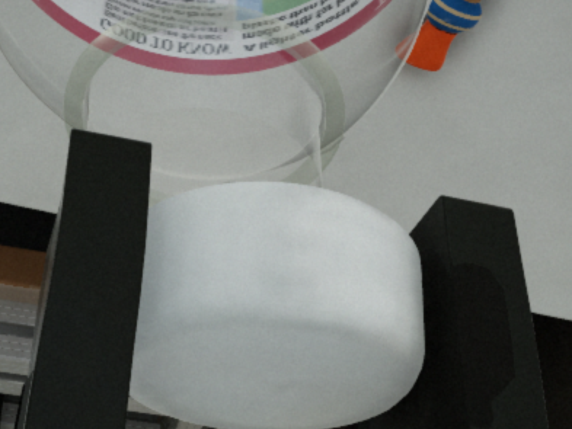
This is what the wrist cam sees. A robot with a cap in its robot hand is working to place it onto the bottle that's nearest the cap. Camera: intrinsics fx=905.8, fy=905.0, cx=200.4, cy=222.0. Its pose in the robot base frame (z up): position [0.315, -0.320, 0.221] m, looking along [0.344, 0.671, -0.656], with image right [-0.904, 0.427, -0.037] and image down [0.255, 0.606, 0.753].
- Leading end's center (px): [264, 266]
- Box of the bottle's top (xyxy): [76, 108, 323, 274]
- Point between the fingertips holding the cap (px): [267, 234]
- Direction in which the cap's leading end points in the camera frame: [0.06, -0.84, 0.54]
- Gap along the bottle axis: 3.4 mm
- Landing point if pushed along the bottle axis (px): [263, 239]
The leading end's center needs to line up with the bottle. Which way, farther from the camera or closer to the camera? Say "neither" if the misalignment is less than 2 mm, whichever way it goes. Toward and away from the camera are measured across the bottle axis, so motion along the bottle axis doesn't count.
Closer
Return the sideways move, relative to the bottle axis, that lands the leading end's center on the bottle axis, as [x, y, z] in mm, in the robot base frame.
[3.2, -7.5, 0.0]
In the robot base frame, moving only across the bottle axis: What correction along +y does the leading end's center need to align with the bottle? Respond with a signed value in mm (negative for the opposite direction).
-7.5
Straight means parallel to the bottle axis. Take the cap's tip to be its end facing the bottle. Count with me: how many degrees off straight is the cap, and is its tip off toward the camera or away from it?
8 degrees, toward the camera.
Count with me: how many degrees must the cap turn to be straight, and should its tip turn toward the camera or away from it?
8 degrees, away from the camera.
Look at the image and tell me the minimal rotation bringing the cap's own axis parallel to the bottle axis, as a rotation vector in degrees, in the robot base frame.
[7, -5, 0]
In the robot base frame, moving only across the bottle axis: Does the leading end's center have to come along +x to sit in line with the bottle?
Yes
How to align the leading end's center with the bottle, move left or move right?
Left
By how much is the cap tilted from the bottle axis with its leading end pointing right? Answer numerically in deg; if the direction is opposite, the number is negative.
1
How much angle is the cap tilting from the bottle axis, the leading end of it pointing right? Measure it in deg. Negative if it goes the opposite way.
1
